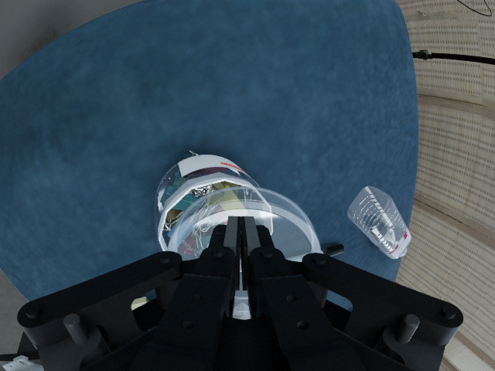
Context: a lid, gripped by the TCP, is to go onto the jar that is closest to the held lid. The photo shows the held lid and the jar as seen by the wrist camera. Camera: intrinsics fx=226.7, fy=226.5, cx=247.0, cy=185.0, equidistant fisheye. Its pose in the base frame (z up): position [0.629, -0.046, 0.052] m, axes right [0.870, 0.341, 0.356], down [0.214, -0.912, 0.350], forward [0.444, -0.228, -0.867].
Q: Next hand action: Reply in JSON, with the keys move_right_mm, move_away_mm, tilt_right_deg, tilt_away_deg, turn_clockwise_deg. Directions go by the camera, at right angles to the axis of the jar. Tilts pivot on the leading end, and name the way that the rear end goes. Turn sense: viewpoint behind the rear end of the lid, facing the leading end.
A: {"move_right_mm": -10.4, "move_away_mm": -5.4, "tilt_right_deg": 19, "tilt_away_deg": 8, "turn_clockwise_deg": 0}
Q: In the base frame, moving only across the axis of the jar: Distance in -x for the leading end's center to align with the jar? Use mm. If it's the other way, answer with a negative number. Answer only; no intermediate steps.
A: 11.4
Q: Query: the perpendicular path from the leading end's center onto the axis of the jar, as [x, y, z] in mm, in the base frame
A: [-11.4, -2.9, 0.0]
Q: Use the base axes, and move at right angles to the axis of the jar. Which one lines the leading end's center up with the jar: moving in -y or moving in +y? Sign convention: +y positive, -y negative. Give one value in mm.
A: -2.9
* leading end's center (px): x=244, y=252
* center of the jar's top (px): x=219, y=236
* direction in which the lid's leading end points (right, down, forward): [-0.01, -0.36, 0.93]
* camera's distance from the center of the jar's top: 17.6 cm
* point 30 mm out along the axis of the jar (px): x=230, y=260
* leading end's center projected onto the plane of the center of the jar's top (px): x=233, y=235
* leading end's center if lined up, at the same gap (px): x=228, y=254
